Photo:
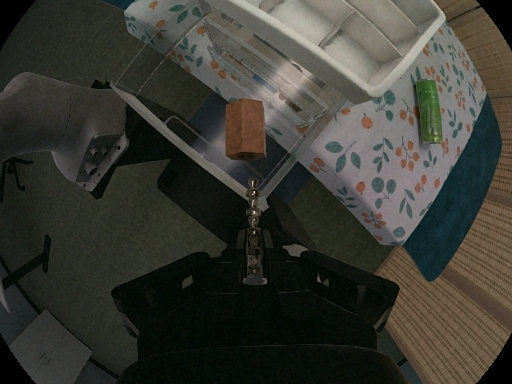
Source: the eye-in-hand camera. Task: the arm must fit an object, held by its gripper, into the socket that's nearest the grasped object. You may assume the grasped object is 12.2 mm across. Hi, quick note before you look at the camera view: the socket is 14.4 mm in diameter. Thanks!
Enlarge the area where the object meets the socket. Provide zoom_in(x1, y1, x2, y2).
zoom_in(180, 120, 310, 250)
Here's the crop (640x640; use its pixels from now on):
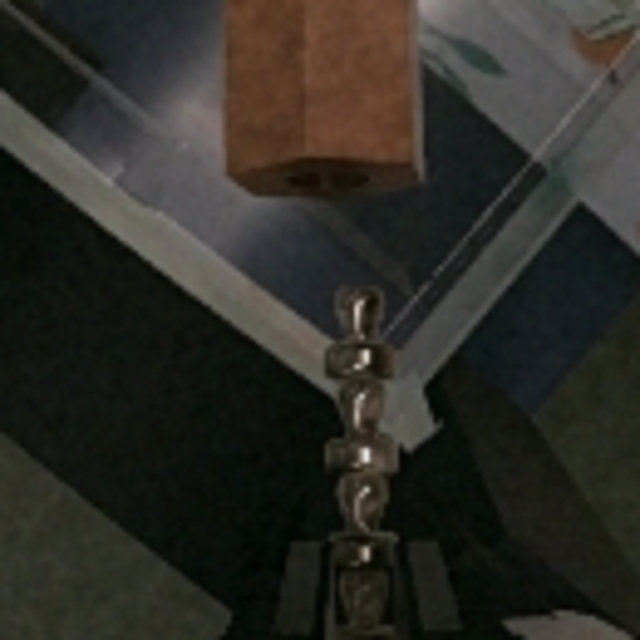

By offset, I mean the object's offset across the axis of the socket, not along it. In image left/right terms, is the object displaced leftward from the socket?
No

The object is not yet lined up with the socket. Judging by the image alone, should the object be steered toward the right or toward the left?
Toward the left

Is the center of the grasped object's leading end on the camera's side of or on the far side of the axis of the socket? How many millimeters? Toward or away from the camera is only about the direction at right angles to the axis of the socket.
Can't tell exactly from this view: probably between 14 mm to the camera's side and 3 mm to the far side. A closer look or another angle would help.
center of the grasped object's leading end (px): [359, 288]
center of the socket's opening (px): [328, 180]
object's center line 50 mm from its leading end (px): [364, 589]
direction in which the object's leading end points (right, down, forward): [-0.02, -0.99, 0.15]
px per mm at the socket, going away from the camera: 1.3

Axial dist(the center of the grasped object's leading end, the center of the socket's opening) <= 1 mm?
no
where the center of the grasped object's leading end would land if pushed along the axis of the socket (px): [356, 175]
